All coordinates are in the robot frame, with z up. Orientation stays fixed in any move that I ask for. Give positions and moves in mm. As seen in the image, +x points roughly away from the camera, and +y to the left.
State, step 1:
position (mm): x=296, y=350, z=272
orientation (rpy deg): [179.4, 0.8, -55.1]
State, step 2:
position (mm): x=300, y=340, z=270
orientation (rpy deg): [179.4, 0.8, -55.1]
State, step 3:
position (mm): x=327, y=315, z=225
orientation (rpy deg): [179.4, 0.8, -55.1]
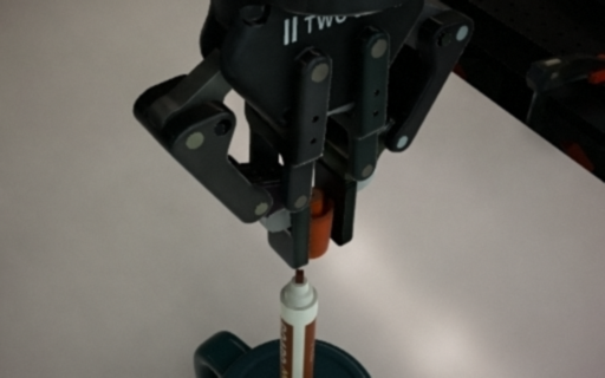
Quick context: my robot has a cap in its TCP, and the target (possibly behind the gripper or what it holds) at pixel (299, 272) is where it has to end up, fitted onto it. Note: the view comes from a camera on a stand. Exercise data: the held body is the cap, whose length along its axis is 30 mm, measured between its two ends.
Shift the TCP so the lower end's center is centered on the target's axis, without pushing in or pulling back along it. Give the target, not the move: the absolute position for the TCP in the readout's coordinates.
x=324, y=318, z=225
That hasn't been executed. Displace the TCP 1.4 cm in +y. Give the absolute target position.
x=327, y=329, z=225
